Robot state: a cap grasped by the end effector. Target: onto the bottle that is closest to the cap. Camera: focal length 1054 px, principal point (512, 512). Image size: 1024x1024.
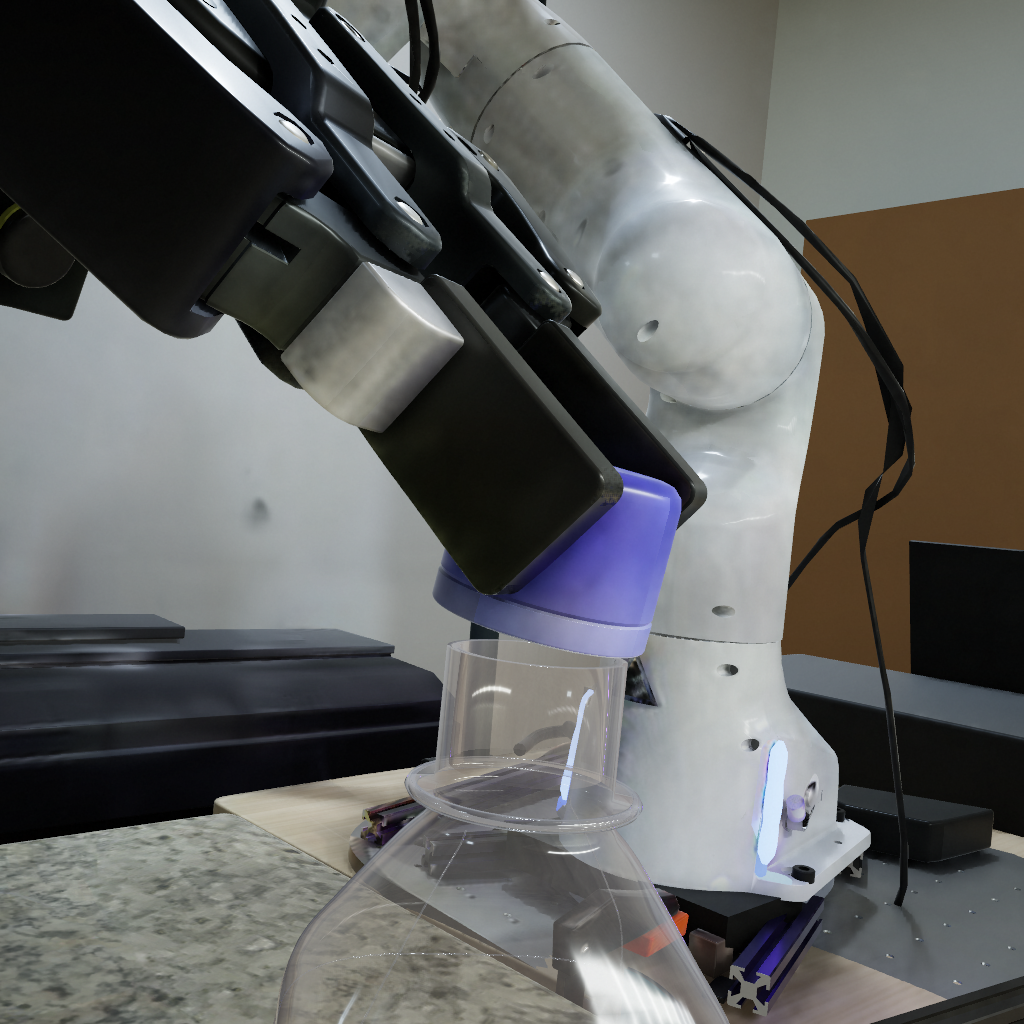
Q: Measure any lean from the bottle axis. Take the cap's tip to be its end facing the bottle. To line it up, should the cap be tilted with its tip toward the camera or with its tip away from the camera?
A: Tilt it 4.7° with its tip toward the camera.

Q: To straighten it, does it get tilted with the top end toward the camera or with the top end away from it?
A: Top away

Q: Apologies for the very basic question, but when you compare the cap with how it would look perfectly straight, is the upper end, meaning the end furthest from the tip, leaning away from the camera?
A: No

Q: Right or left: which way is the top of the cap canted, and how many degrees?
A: Right, 9.4 degrees
